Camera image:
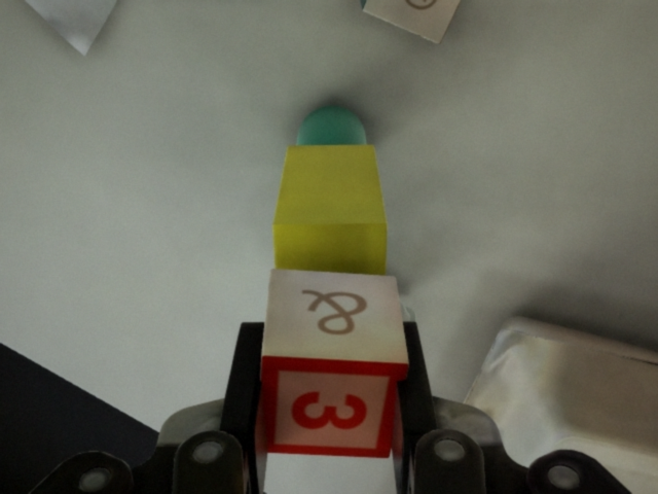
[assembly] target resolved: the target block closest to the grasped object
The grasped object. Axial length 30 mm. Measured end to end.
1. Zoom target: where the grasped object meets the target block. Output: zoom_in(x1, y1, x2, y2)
zoom_in(190, 90, 500, 400)
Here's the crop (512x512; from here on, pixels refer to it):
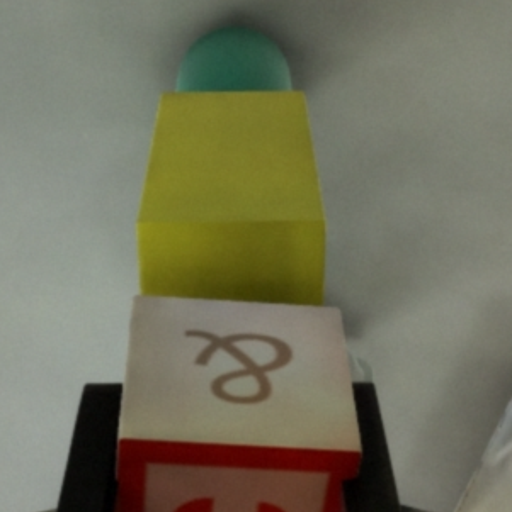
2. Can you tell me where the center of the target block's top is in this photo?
(232, 304)
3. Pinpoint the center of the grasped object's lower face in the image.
(228, 378)
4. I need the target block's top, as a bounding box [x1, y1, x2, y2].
[134, 219, 327, 382]
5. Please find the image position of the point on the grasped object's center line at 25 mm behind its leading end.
(230, 501)
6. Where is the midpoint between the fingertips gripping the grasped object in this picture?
(228, 437)
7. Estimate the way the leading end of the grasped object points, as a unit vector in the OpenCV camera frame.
[-0.01, -0.57, 0.82]
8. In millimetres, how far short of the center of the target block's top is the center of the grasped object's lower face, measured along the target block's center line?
9.2 mm
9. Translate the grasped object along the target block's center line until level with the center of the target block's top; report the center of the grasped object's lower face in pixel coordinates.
(228, 346)
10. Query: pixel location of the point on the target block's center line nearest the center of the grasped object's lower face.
(231, 334)
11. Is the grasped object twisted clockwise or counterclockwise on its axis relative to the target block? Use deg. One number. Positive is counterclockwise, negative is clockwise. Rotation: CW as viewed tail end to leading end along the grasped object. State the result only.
-6
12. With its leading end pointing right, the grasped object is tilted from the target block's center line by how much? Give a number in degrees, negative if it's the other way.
-1
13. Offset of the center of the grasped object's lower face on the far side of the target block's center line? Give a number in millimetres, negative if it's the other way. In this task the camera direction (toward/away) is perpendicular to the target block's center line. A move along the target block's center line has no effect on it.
7.7
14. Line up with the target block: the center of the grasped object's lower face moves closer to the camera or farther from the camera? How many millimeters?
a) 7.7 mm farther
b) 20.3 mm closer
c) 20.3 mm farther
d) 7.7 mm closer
d
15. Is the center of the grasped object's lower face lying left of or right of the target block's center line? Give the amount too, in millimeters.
left, 0.5 mm
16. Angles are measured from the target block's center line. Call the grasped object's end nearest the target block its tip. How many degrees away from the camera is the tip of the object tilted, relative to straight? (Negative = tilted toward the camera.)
-7°
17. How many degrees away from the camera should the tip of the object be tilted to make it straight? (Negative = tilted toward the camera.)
7°
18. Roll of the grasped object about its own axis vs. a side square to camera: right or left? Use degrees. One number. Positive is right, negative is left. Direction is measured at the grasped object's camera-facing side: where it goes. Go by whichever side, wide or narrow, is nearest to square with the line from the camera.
6
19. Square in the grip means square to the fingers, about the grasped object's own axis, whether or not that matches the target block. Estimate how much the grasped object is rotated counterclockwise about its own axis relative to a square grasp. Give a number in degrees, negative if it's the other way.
-5
